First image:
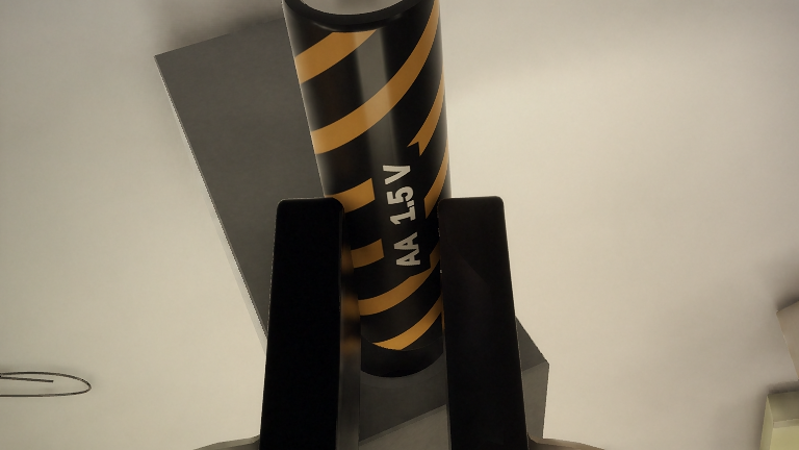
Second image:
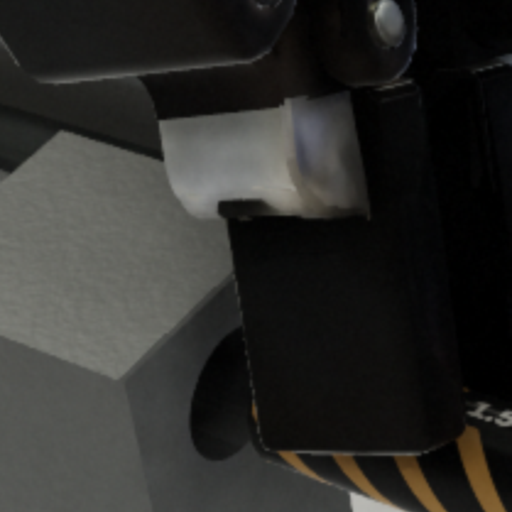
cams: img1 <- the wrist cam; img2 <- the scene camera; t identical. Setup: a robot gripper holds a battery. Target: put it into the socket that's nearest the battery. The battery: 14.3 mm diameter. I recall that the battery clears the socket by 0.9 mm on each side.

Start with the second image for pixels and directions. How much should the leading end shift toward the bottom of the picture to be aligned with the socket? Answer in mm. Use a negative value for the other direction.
1.4
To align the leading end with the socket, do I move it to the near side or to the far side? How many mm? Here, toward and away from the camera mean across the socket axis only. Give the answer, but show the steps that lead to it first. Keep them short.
The second image: leading end at (283, 397), socket at (234, 392)
The first image: leading end at (404, 308), socket at (394, 329)
Let g be the gap along the axis, d the offset away from the second image's camera, and s the offset downward in the second image
s ≈ -1.4 mm
In the second image it looks 5.1 mm out along the axis: 0.85 g + 0.52 d = 5.1
In the first image it looks 1.7 mm across the axis (right is positive): -0.85 d + 0.53 s = 1.7
Solving: g = 7.8 mm, d = -2.9 mm
Answer: Far side, 2.9 mm
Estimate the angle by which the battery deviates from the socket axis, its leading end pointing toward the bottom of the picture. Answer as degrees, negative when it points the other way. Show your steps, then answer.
Leading end at (283, 397)
20 mm back along its center line: (442, 452)
If it were straight, that would be at (440, 455)
The difference has a component of 3.6 px toward the top of the picture
At about 9.57 px/mm, that's 3.6 / 9.57 = 0.4 mm
Its rear end leans asin(0.4 / 20) = 1° that way, so its leading end points toward the bottom of the picture
Answer: 1
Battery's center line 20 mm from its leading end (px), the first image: (389, 202)
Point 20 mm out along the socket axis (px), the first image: (380, 232)
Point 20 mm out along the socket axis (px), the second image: (385, 449)
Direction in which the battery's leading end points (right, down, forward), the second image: [-0.70, -0.28, 0.66]
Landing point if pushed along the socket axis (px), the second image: (225, 376)
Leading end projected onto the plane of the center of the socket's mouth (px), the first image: (408, 342)
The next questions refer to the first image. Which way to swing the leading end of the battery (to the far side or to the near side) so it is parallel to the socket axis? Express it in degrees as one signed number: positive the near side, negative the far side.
1
